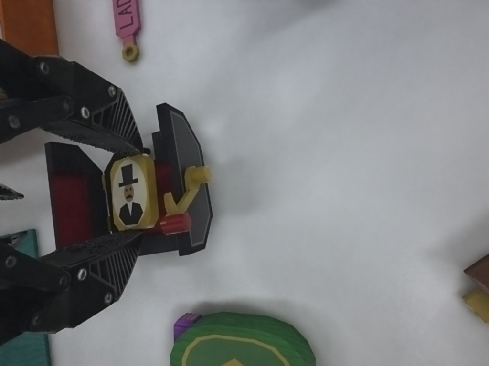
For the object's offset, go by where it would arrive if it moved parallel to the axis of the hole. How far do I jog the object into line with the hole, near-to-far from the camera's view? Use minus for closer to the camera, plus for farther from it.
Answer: -2.5 mm
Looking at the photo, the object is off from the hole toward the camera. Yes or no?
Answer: No
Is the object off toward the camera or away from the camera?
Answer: away from the camera
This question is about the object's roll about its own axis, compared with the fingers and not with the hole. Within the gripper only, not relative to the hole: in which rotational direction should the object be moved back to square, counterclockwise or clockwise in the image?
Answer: Clockwise
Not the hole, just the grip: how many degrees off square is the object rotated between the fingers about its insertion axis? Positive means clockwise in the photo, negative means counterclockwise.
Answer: -9°
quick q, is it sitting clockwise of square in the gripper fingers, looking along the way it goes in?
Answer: no
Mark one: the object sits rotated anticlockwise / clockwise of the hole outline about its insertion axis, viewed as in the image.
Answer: clockwise
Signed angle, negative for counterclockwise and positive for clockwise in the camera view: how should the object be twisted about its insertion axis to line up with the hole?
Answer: -2°
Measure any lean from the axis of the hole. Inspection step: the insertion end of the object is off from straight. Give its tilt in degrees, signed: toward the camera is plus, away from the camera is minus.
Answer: 14°
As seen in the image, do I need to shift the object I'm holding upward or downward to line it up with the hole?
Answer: downward
